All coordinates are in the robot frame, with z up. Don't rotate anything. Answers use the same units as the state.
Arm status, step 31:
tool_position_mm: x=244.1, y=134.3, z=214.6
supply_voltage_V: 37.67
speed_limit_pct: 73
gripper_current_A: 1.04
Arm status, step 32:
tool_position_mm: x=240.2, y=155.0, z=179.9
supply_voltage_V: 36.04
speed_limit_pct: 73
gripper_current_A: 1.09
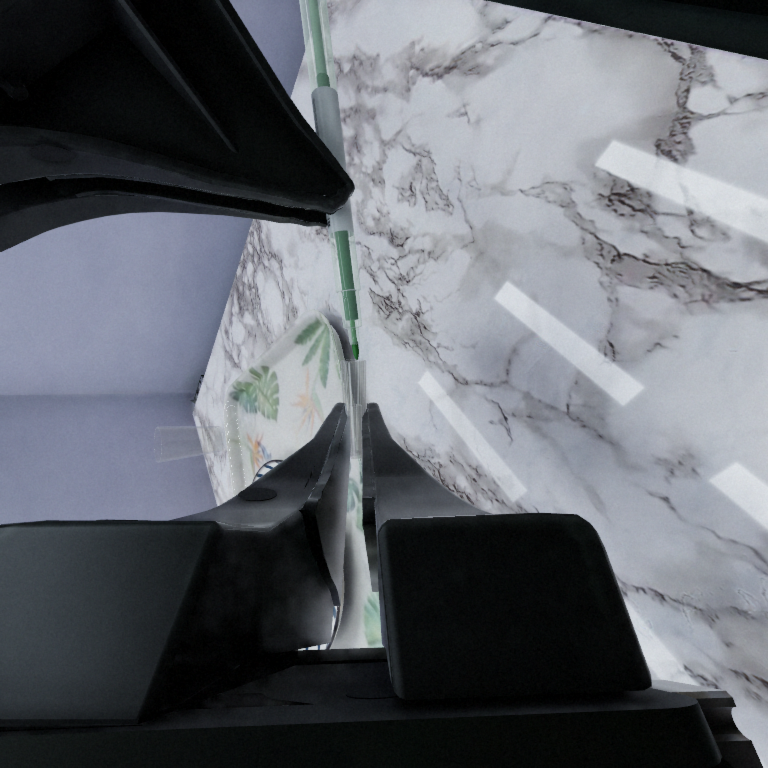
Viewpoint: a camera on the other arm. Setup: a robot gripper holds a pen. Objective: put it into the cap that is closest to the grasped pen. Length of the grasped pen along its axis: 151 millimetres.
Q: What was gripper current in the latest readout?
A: 1.09 A
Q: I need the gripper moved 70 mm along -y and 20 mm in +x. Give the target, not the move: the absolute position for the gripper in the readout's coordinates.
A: x=260.2, y=85.0, z=179.9
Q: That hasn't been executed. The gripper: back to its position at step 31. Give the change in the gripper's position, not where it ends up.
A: x=3.9, y=-20.7, z=34.7
